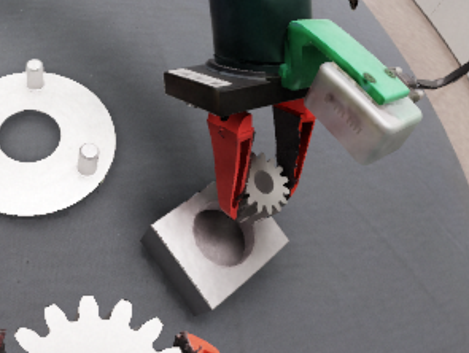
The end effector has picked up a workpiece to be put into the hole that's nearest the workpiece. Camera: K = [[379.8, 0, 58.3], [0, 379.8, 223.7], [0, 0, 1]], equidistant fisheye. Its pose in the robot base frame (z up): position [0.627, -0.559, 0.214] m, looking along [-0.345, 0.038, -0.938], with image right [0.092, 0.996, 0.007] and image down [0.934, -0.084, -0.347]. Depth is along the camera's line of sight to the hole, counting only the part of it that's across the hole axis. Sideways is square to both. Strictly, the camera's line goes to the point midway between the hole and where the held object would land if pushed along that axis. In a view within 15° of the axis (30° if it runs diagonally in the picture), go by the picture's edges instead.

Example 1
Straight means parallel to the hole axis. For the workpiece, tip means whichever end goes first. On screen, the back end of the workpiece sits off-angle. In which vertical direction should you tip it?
Up
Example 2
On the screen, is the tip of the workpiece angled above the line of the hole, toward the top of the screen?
Yes
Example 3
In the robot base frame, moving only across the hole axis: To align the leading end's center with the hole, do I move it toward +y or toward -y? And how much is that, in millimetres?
17 mm -y
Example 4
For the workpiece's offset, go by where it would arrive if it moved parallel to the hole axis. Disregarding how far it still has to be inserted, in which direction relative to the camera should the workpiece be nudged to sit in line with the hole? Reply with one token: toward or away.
toward
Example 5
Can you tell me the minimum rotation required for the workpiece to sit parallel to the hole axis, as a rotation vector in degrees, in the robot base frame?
[3, -6, 0]
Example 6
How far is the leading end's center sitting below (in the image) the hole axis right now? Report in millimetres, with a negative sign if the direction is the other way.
-10
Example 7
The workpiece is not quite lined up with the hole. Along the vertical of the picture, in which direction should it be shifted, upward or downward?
Downward
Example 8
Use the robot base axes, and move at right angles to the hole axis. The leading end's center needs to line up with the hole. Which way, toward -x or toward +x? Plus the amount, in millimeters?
23 mm +x
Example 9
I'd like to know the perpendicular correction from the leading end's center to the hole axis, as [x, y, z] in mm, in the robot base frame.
[22.6, -17.4, 0.0]
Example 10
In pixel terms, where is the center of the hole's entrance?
(224, 233)
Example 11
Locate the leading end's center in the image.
(244, 194)
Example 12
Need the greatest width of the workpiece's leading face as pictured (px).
61
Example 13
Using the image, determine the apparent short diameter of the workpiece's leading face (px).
48
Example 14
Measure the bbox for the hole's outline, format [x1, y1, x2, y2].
[192, 201, 254, 266]
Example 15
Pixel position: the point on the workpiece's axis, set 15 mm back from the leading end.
(255, 187)
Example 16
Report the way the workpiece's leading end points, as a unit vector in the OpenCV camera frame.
[-0.07, 0.25, 0.97]
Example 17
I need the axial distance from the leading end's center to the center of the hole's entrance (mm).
10
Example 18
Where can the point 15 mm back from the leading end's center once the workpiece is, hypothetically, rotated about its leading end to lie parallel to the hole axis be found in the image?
(254, 185)
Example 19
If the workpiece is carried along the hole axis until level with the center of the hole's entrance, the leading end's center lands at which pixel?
(238, 200)
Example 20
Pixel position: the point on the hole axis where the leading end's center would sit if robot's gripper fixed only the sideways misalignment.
(230, 227)
